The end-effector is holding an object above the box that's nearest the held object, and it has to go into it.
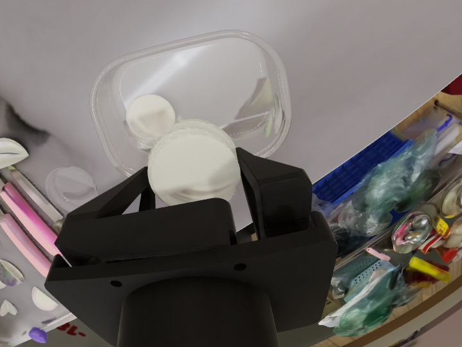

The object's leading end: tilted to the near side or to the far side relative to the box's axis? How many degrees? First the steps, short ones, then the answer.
Leading end at (194, 155)
30 mm back along its center line: (192, 175)
If it were straight, that would be at (192, 178)
The difference has a component of 2.8 px to the near side
At about 1.48 px/mm, that's 2.8 / 1.48 = 1.9 mm
Its rear end leans asin(1.9 / 30) = 4° that way, so its leading end points to the far side
So: far side, 4°
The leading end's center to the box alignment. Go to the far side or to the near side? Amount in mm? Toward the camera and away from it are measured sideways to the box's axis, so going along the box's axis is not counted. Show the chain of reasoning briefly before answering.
Leading end at (194, 155), box at (188, 114)
Gap along the axis ≈ 14.6 mm
Pushed straight in, it lands at (195, 146)
Its miss has a component of 30.7 px to the far side
Scale that way ≈ 1.32 px/mm
Offset = 30.7 / 1.32 = 23.3 mm
So: near side, 23.3 mm
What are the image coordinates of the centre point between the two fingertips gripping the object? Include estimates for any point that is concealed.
(193, 165)
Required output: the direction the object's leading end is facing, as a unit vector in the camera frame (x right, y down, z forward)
[-0.02, -0.46, 0.89]
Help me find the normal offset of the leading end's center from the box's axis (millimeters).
24.3 mm
